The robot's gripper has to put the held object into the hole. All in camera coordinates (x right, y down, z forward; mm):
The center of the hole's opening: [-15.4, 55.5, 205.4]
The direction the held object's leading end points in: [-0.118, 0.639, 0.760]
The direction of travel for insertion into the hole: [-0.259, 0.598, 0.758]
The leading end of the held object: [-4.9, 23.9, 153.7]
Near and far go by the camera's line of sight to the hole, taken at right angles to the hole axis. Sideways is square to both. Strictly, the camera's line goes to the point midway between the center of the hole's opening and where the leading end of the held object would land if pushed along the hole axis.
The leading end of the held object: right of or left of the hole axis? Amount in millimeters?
left, 2 mm

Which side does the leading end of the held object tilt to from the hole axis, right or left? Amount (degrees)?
right, 8°

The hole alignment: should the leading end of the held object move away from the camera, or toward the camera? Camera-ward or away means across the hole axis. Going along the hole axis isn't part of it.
away
